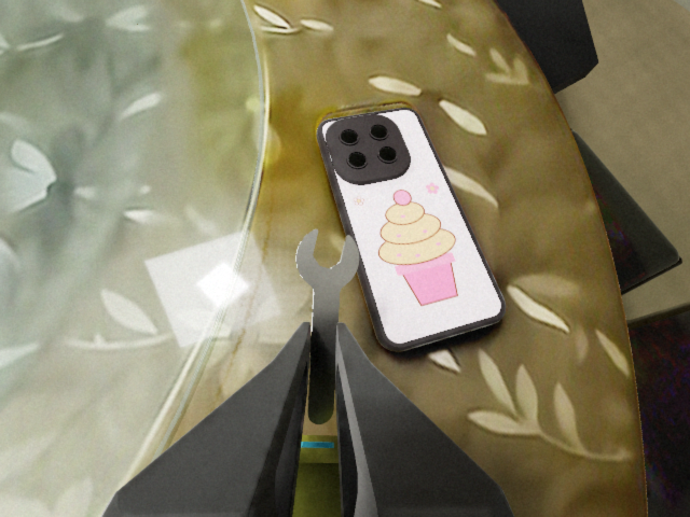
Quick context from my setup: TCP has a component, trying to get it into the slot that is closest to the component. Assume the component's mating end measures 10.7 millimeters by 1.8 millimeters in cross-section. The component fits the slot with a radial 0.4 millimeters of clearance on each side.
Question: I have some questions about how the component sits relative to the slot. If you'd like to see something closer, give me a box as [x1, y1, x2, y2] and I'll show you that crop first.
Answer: [280, 340, 420, 480]
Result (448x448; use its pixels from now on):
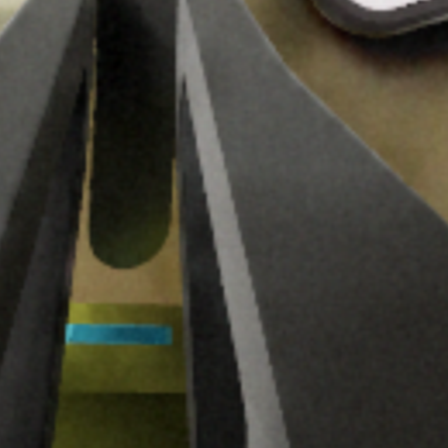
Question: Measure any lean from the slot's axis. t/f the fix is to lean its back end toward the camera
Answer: true
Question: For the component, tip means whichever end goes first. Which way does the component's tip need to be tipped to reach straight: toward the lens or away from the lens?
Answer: Away from the lens, by 4°.
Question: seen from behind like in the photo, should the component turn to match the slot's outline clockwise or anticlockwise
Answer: clockwise
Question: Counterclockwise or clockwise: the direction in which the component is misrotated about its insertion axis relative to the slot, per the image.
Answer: counterclockwise
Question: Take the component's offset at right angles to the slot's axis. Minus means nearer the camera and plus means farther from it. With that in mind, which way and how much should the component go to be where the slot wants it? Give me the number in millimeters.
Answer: -5.3 mm
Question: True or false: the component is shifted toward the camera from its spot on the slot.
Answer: False
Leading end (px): (126, 264)
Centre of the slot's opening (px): (118, 334)
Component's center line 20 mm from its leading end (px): (134, 110)
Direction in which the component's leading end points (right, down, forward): [-0.05, 1.00, 0.03]
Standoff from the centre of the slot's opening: 5.2 mm
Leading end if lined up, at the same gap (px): (120, 294)
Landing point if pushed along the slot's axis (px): (124, 302)
